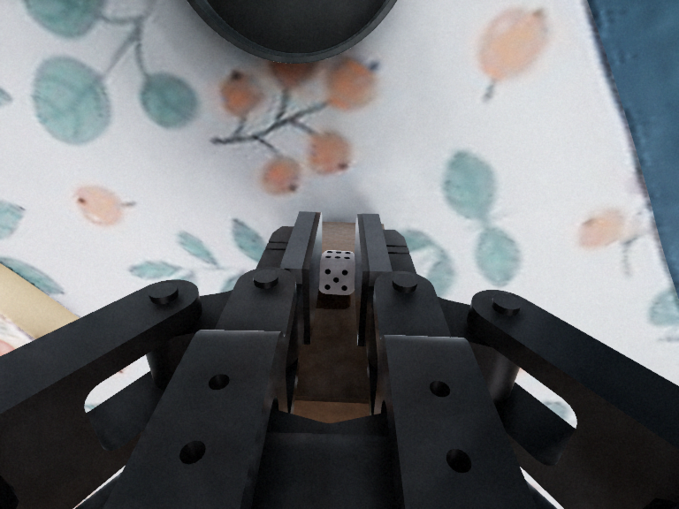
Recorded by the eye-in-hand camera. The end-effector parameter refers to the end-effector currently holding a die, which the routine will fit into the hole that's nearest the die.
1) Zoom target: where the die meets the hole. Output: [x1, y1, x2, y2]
[270, 220, 390, 340]
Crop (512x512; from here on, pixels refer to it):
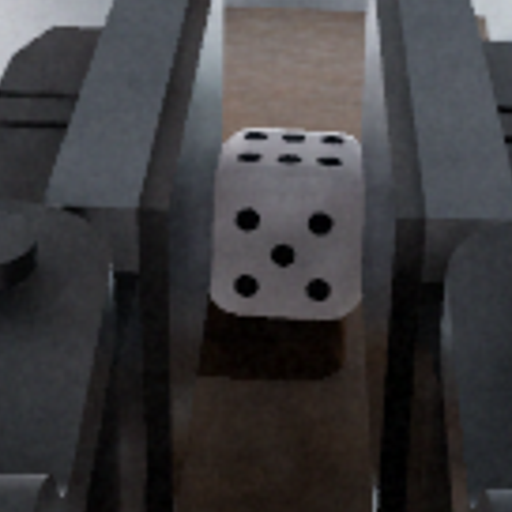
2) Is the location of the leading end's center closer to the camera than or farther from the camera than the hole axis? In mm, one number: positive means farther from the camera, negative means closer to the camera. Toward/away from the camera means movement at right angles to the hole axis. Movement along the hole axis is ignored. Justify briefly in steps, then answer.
Leading end at (287, 293), hole at (255, 322)
Gap along the axis ≈ 2.8 mm
Pushed straight in, it lands at (286, 322)
Its miss has a component of 0.8 px farther from the camera
Scale that way ≈ 7.51 px/mm
Offset = 0.8 / 7.51 = 0.1 mm
Answer: 0.1
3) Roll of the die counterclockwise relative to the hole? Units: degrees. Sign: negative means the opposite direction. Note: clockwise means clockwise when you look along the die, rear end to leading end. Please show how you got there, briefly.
Across its leading end, its midline runs from (214, 289) to (360, 298)
Matched to the hole, that would run from (214, 291) to (360, 296)
So it's rolled about 3° clockwise
Answer: -3
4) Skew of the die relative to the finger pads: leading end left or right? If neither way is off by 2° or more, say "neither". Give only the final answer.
neither
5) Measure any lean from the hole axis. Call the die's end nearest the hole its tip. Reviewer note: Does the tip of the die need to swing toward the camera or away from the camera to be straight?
The tip needs to swing 9° away from the camera.
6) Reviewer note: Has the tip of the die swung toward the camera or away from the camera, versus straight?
The tip has swung 9° toward the camera.
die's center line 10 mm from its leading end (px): (291, 175)
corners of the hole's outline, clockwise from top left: (174, 268), (345, 275), (344, 383), (154, 375)
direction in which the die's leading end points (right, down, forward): [-0.03, 0.93, 0.36]
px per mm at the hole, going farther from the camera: 7.5
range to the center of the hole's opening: 12.3 cm
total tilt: 9°
